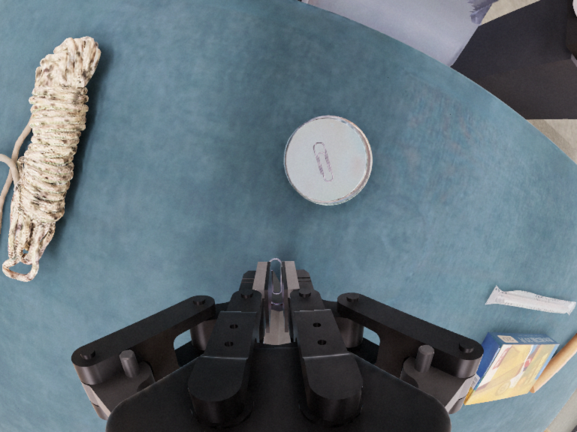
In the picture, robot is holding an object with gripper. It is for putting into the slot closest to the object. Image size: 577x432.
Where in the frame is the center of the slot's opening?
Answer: (278, 304)

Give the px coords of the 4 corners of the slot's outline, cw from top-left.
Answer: (269, 303), (286, 303), (287, 305), (269, 305)

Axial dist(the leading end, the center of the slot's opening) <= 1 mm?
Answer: Yes

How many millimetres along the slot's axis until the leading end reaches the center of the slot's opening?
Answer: 0.1 mm

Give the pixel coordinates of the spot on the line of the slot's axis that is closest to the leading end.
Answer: (278, 303)

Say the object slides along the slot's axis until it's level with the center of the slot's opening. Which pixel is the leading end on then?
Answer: (277, 305)

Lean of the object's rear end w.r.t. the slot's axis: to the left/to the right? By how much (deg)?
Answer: Left, 4°

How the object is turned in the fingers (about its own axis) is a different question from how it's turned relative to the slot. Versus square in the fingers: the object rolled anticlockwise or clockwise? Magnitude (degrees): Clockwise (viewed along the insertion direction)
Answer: Can't tell exactly from this view: probably between 9° clockwise and 23° anticlockwise. I'd look again from closer, or from another side.

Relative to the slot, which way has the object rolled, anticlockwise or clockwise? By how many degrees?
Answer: Can't tell exactly from this view: somewhere between 17° clockwise and 15° anticlockwise. A closer look or another angle would help.

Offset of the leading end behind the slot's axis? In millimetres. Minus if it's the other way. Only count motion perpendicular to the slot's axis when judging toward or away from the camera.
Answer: -1.5
